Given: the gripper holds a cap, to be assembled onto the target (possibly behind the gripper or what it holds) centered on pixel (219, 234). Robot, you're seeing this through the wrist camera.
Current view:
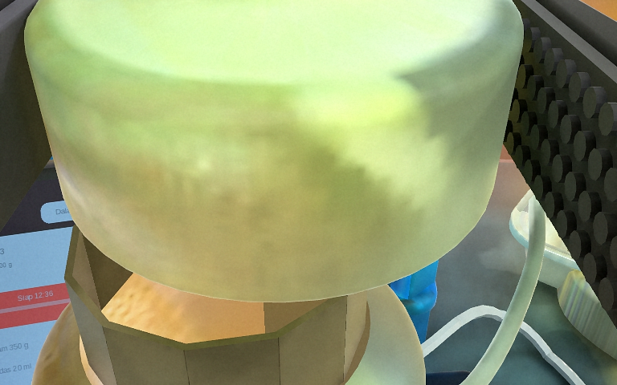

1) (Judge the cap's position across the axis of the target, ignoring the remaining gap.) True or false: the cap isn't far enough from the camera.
True
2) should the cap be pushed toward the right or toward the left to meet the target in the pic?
toward the left
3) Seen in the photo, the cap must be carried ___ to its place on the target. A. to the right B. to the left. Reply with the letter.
B
